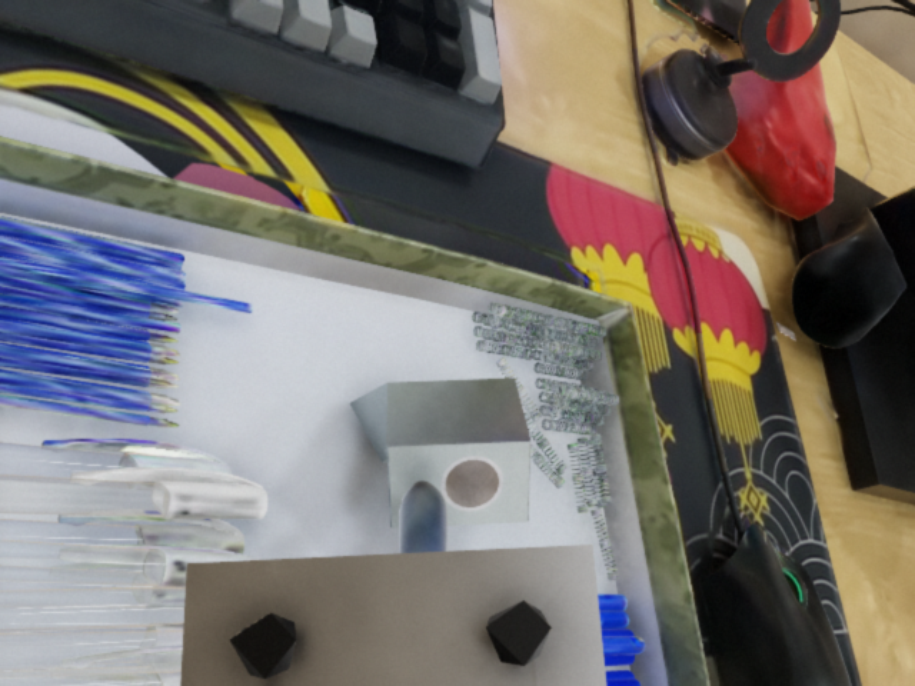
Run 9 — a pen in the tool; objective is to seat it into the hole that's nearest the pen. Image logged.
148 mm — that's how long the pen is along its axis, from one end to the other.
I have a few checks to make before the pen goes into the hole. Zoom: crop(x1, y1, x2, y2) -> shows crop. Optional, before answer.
crop(290, 390, 570, 670)
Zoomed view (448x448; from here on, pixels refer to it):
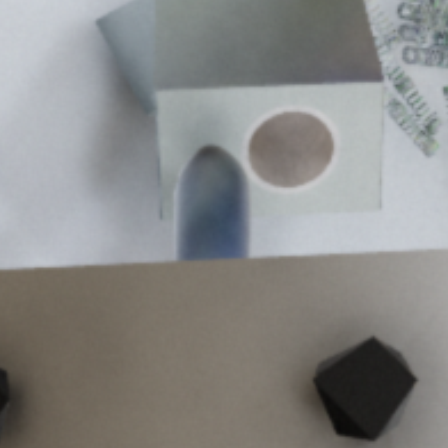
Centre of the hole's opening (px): (290, 150)
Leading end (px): (211, 160)
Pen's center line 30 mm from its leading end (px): (212, 251)
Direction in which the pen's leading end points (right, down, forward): [-0.04, -0.33, 0.94]
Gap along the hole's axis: 3.3 mm
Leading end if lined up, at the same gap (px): (292, 160)
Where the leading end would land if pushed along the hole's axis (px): (211, 150)
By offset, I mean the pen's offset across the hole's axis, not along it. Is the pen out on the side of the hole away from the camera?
No
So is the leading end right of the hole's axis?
No
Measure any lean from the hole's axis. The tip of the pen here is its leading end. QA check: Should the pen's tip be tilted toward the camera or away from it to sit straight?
The tip should be tilted 5° toward the camera.
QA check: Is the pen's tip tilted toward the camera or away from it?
The tip is tilted 5° away from the camera.
